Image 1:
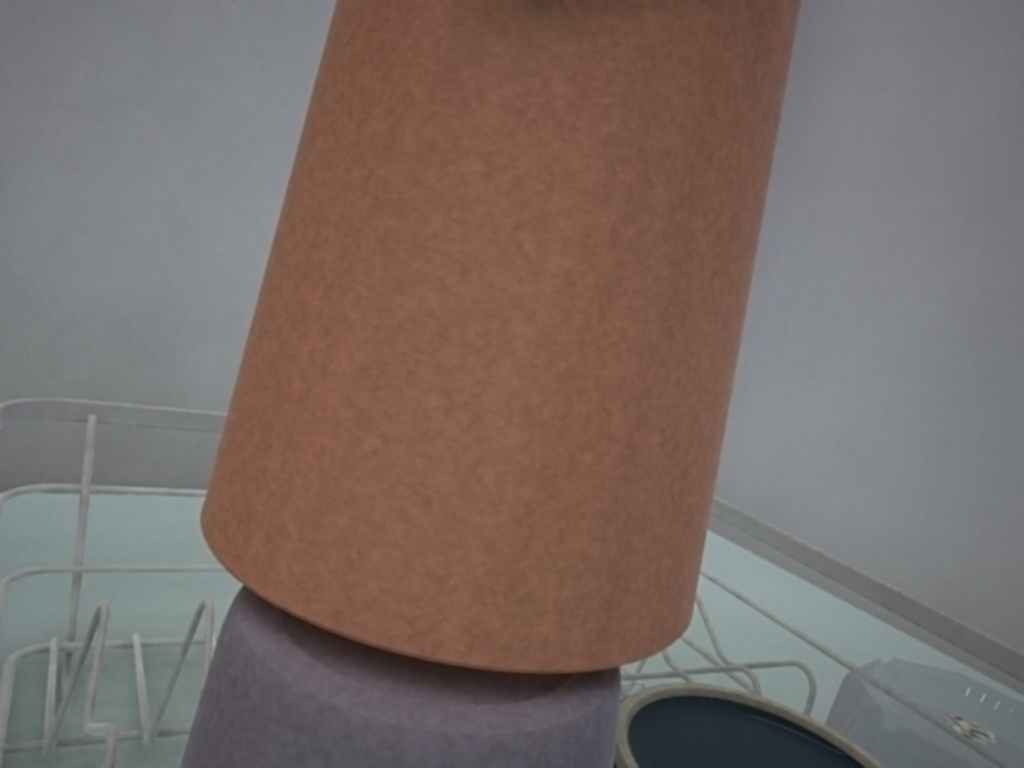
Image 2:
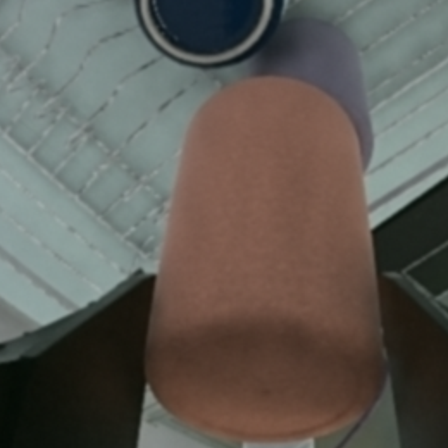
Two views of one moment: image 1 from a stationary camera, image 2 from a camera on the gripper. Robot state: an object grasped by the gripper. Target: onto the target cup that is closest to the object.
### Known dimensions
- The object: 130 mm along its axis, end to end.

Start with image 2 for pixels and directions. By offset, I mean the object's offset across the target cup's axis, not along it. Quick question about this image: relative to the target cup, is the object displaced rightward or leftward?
It's displaced leftward.
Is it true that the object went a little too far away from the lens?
Yes
